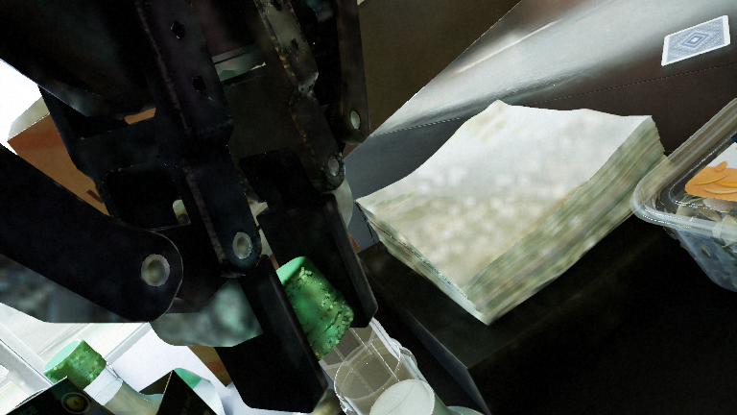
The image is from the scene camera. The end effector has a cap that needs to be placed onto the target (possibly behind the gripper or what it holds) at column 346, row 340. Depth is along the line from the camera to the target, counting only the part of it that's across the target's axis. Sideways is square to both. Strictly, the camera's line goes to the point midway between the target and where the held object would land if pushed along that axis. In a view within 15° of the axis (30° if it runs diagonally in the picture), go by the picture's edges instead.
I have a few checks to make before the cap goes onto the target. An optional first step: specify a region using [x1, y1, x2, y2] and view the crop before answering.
[240, 265, 390, 415]
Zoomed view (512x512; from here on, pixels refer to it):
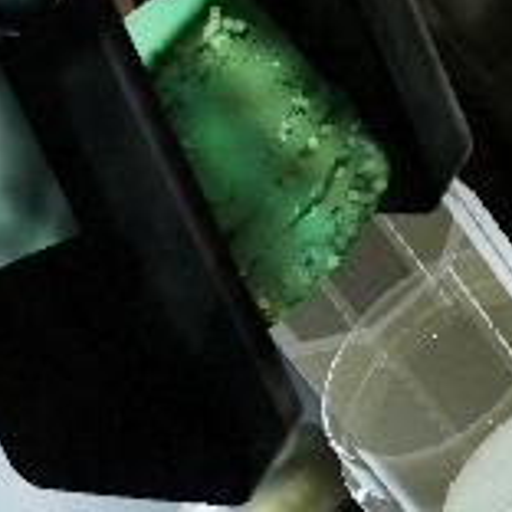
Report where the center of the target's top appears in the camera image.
[363, 256]
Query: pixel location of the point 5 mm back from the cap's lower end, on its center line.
[221, 216]
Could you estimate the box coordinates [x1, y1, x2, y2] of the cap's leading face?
[133, 148, 392, 394]
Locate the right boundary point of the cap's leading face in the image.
[387, 151]
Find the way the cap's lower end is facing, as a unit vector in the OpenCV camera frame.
[0.62, 0.77, 0.17]
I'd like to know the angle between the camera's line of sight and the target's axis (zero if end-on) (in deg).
58°
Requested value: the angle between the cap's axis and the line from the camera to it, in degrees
73°
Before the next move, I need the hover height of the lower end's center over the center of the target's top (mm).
8.9 mm
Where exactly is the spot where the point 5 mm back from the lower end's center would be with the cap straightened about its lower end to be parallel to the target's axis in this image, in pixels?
[226, 218]
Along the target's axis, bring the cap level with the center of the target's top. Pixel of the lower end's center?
[325, 342]
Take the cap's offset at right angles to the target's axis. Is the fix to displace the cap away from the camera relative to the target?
Yes
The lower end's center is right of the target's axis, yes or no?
No
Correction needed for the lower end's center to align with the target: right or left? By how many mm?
Right, 6.5 mm
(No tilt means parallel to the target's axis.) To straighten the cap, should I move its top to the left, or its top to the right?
Top to the right
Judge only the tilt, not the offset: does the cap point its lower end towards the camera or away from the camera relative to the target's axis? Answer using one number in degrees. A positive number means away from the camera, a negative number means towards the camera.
-13
